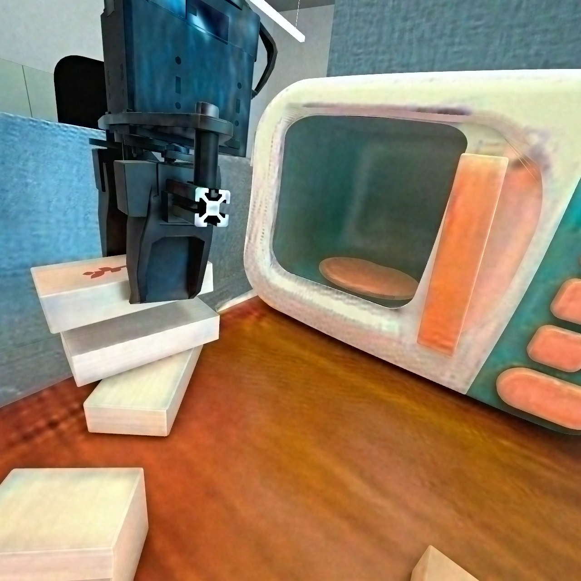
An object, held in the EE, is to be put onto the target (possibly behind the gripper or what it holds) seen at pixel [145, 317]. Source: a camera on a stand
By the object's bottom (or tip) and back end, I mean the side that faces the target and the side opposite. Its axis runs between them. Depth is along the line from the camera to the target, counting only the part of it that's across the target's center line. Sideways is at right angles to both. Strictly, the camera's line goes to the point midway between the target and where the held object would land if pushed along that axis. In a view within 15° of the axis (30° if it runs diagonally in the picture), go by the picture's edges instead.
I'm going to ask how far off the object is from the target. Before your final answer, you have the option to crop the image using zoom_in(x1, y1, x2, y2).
zoom_in(0, 120, 330, 450)
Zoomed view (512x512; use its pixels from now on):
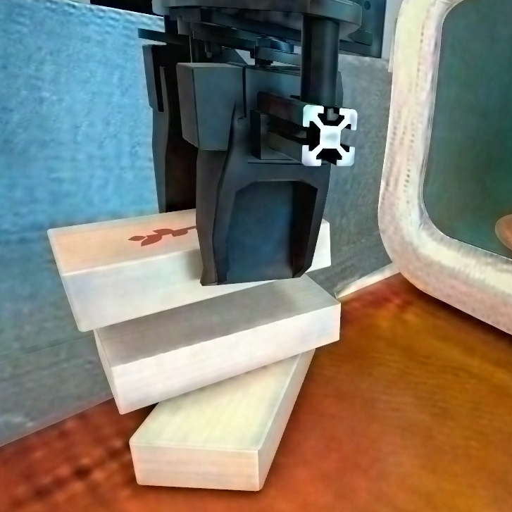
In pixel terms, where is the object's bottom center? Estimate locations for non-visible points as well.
(209, 272)
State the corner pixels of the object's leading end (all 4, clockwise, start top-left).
(63, 280), (288, 234), (332, 266), (79, 334)
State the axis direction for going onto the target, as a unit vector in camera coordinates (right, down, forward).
[-0.15, 0.90, 0.40]
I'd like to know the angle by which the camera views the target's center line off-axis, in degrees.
59.9 degrees
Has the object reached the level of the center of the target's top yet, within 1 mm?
No
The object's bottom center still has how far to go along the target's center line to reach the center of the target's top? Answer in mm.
12.1 mm
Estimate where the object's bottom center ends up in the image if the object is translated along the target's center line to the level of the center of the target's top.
(211, 309)
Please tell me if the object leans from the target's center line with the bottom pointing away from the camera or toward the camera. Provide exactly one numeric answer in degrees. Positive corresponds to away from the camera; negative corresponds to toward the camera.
+0.1
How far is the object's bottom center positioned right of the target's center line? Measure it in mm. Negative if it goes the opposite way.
-3.8
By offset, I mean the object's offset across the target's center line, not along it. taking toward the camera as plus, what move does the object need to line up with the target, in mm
-1.0 mm
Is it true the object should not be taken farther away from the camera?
No
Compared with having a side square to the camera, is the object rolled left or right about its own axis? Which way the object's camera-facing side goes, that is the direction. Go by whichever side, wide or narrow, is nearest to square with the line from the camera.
Right
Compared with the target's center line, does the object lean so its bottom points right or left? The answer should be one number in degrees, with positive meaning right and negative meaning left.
+4.2
